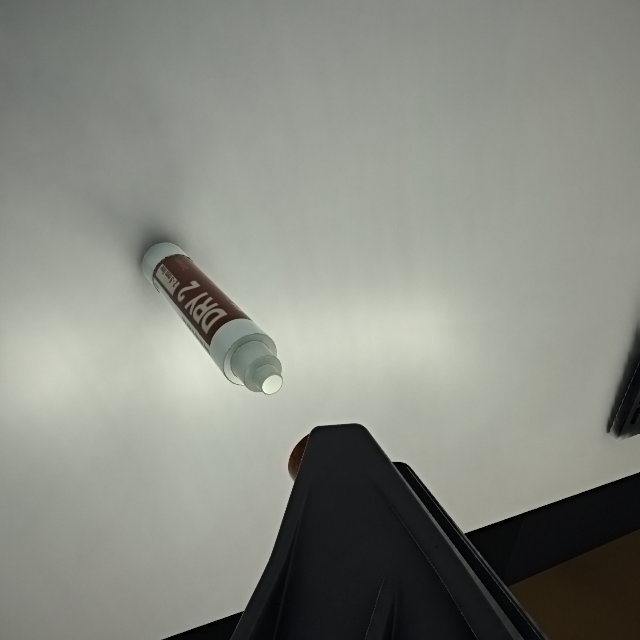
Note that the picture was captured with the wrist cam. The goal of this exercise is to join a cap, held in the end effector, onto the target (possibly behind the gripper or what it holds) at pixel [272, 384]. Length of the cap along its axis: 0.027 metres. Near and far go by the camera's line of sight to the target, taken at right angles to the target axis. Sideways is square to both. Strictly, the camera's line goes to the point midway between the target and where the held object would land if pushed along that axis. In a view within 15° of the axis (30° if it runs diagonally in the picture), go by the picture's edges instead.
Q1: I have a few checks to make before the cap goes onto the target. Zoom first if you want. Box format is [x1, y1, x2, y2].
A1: [190, 330, 360, 500]
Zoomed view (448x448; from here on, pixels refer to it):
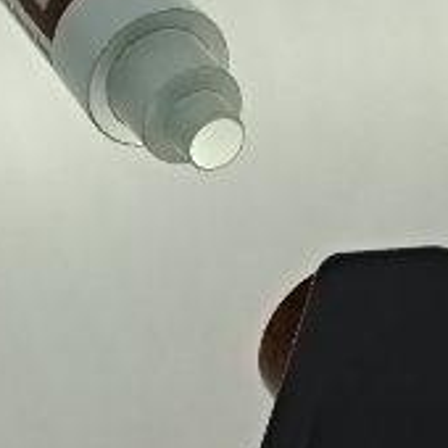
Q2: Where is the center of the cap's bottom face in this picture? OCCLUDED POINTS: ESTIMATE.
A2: x=333, y=333
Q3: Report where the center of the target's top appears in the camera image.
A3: x=216, y=144
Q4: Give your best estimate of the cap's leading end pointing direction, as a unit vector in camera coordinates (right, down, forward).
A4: [-0.49, -0.40, 0.77]
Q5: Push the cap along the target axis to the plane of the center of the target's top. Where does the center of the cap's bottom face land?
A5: x=173, y=149
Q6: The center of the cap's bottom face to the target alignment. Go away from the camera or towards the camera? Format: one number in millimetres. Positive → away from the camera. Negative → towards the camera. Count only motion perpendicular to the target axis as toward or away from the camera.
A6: +3
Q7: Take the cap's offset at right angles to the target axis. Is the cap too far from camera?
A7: No
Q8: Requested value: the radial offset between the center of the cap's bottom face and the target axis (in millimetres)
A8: 5
